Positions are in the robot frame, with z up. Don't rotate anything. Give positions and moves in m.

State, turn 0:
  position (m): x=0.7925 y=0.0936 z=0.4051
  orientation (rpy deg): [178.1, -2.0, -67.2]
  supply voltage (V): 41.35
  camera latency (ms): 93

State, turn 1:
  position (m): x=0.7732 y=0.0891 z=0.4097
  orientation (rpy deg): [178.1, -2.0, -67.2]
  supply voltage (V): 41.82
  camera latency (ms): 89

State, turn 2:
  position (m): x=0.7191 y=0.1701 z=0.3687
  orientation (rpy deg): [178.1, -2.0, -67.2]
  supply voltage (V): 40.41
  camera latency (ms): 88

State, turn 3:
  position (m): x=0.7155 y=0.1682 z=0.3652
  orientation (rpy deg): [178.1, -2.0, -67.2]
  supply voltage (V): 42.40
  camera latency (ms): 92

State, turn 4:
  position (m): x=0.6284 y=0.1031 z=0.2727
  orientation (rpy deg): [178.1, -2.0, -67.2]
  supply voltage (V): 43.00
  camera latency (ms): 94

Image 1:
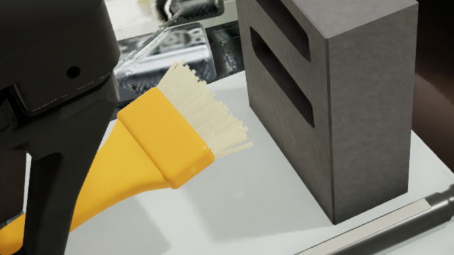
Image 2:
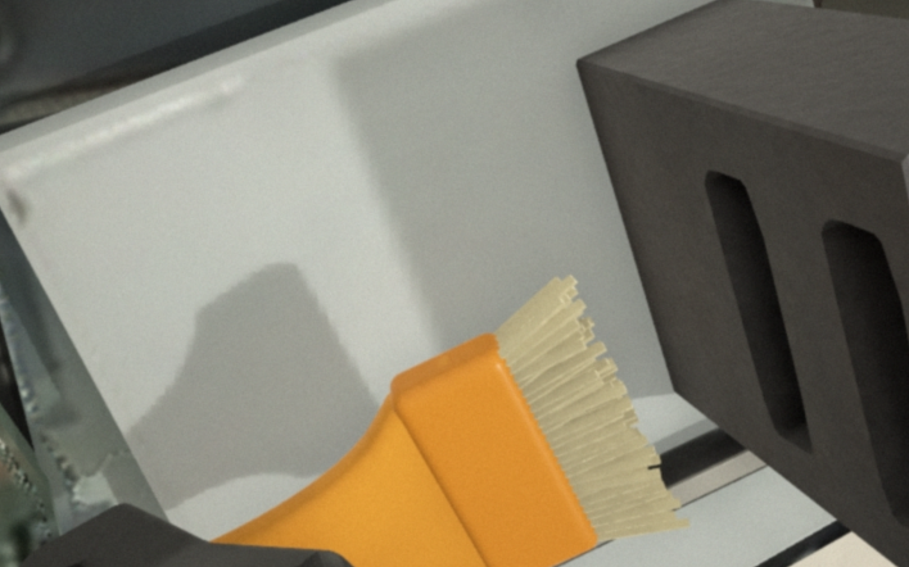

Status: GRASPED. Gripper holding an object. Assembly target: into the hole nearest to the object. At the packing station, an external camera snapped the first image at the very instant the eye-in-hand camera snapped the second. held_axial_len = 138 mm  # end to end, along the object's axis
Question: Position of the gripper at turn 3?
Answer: x=0.7155 y=0.1682 z=0.3652

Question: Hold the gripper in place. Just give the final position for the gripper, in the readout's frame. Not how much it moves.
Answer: x=0.6284 y=0.1031 z=0.2727
